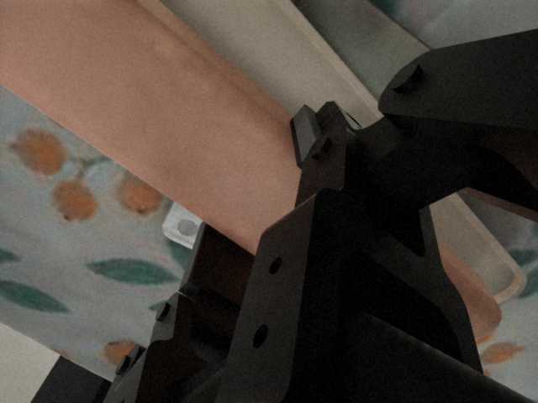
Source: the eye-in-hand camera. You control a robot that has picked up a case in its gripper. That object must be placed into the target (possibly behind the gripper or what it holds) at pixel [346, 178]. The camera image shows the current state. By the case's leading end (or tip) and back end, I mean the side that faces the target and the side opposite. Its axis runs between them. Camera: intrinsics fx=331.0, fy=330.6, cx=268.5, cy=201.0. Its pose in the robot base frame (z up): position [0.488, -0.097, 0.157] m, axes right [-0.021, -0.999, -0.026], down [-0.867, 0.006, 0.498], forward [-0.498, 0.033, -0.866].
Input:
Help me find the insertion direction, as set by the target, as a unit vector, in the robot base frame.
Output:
[0.00, 0.00, -1.00]

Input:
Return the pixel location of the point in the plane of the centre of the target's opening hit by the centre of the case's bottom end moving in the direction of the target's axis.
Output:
(277, 177)

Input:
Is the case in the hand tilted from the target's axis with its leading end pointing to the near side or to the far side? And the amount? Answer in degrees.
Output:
Far side, 1°

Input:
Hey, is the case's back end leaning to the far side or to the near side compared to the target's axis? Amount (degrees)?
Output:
Near side, 1°

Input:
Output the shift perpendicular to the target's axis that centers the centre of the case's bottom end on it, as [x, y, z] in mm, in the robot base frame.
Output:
[-0.4, -25.8, 0.0]

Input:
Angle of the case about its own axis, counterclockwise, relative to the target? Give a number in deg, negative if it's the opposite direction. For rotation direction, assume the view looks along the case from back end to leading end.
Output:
5

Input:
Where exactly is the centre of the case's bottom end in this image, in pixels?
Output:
(277, 183)

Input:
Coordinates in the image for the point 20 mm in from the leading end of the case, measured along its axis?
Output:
(275, 210)

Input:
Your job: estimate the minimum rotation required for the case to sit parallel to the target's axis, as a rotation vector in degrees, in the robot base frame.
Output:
[2, -1, 0]

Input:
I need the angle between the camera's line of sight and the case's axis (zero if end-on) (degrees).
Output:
26°

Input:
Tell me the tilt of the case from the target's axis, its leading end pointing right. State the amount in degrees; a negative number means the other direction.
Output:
1

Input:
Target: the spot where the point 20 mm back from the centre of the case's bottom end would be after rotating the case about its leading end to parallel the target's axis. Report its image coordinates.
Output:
(277, 211)
